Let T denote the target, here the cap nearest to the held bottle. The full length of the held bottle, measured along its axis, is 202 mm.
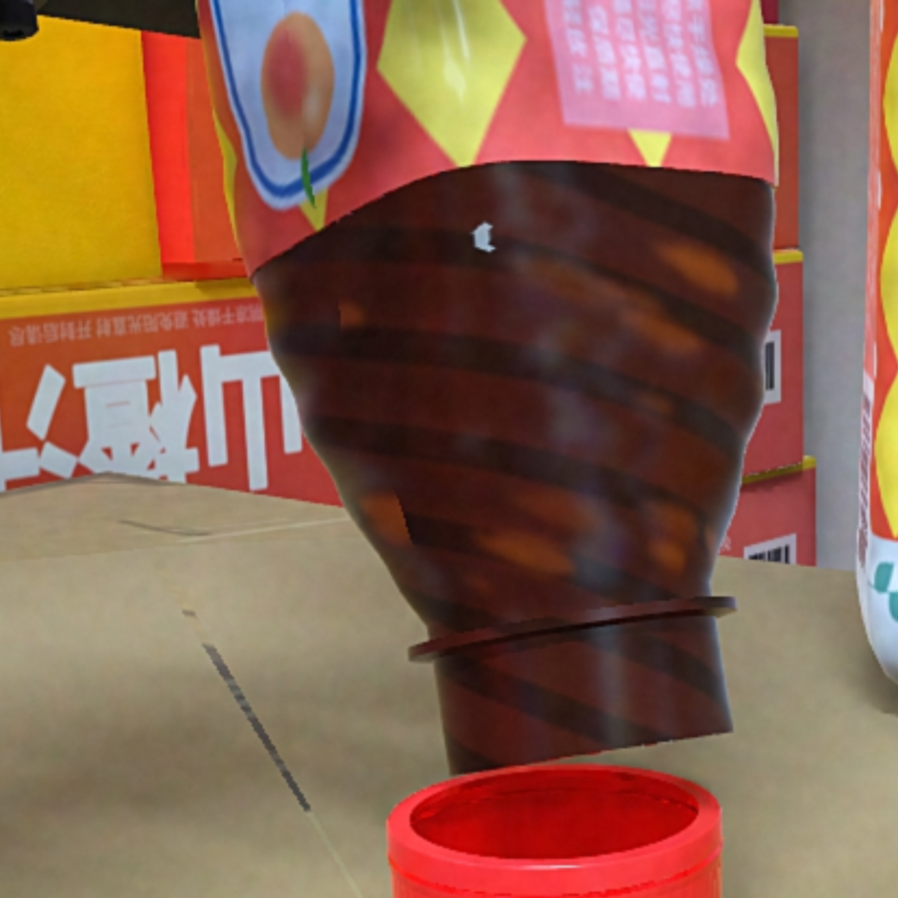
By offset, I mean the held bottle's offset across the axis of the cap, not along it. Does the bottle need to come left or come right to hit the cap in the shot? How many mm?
Left, 4.7 mm

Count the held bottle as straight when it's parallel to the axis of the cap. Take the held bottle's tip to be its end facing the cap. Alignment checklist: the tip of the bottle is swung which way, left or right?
right

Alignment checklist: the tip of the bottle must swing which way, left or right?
left

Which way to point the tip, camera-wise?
Away from the camera.

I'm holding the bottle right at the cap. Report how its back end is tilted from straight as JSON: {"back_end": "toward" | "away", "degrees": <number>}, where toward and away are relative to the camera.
{"back_end": "away", "degrees": 17}
